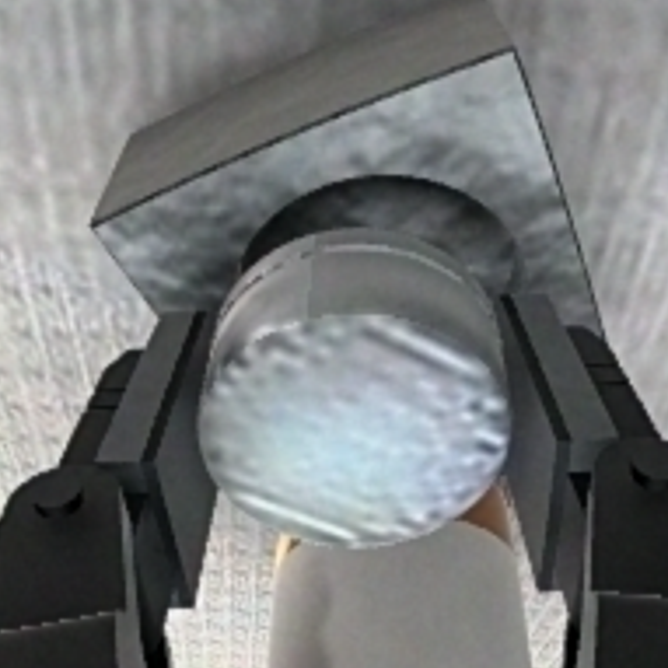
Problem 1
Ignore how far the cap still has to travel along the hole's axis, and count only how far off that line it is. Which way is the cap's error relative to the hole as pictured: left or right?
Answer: Left
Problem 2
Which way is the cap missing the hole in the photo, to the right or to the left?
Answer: It's missing it to the left.
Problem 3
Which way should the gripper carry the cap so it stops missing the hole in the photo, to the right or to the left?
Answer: It should carry it to the right.
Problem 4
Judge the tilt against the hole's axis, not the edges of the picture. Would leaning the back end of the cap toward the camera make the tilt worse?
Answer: Yes
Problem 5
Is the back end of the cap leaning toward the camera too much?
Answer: Yes
